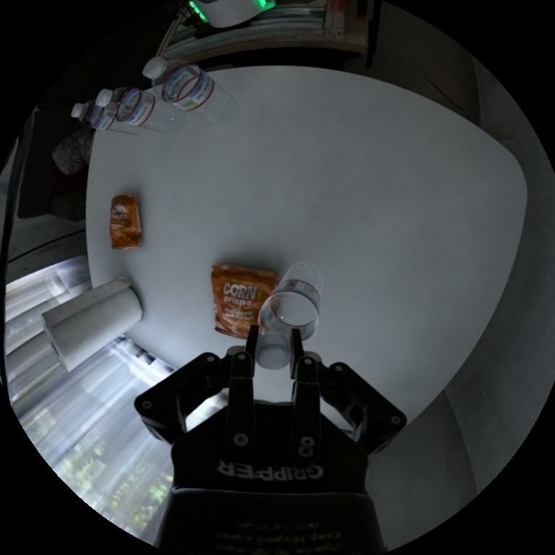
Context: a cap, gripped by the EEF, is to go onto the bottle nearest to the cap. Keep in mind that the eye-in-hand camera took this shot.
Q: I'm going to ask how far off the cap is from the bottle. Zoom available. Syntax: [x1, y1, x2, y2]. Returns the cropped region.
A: [230, 300, 330, 400]
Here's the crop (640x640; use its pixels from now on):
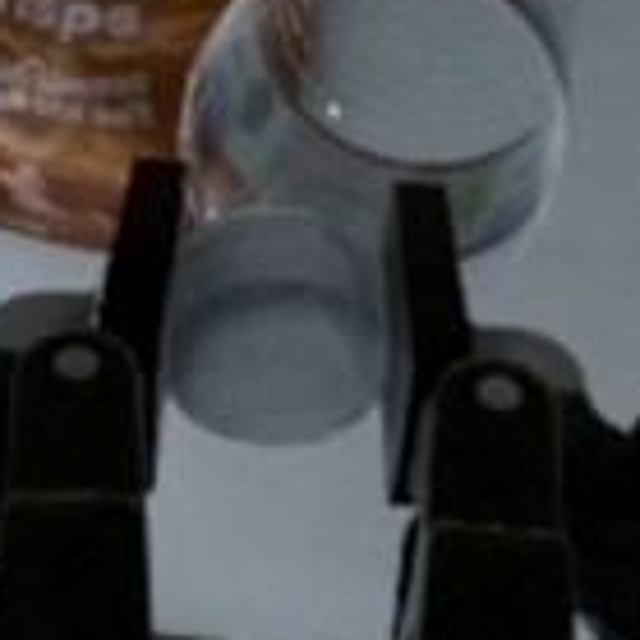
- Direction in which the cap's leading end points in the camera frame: [-0.02, -0.33, 0.94]

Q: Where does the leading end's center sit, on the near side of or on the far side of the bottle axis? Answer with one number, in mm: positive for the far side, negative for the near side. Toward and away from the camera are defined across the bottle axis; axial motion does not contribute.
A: -10

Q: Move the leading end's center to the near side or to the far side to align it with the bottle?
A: Far side
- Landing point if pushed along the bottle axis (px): [319, 197]
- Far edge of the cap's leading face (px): [242, 374]

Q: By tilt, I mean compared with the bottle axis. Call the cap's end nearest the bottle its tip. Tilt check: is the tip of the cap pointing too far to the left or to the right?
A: left

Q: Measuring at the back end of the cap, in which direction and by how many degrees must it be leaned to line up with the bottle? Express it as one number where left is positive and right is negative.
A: +15°
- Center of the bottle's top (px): [319, 258]
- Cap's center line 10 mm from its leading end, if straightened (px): [252, 344]
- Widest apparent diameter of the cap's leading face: 226 px
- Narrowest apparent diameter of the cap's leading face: 173 px
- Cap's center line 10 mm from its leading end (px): [275, 346]
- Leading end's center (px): [275, 295]
